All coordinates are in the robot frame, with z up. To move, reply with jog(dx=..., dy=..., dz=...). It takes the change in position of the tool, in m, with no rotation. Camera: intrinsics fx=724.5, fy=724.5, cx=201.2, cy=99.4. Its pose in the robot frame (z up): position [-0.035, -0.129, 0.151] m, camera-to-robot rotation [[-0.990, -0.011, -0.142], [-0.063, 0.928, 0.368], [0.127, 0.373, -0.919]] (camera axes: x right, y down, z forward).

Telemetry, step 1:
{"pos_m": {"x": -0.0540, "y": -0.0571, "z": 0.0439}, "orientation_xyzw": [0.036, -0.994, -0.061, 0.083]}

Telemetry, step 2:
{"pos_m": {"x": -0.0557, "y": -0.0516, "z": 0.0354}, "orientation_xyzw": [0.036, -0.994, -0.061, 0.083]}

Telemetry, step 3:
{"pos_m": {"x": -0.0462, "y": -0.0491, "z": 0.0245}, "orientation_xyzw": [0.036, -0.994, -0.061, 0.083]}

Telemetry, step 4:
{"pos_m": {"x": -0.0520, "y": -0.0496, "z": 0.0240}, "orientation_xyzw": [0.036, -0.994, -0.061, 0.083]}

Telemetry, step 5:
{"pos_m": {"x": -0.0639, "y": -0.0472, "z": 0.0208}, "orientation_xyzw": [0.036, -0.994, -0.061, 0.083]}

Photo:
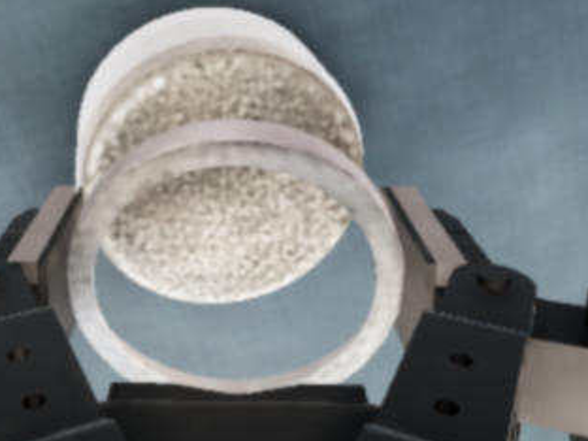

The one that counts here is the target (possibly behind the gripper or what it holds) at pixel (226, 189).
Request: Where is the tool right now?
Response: {"x": -0.0639, "y": -0.0472, "z": 0.0208}
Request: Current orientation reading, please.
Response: [0.036, -0.994, -0.061, 0.083]
